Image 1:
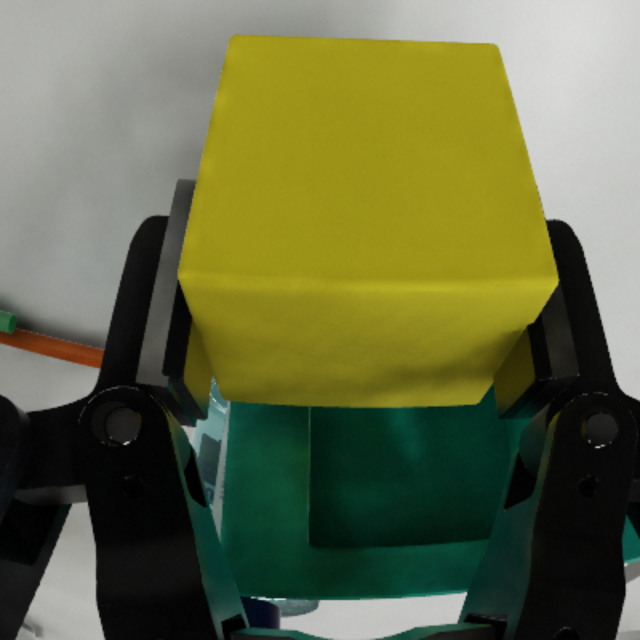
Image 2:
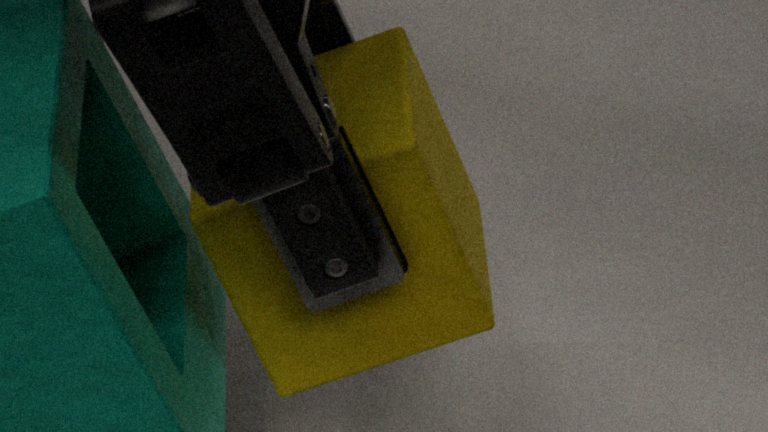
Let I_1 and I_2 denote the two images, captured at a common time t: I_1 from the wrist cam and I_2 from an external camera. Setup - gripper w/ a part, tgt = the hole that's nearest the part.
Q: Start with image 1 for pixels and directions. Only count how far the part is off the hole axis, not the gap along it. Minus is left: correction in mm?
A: 24 mm
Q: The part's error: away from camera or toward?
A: Away from the camera.
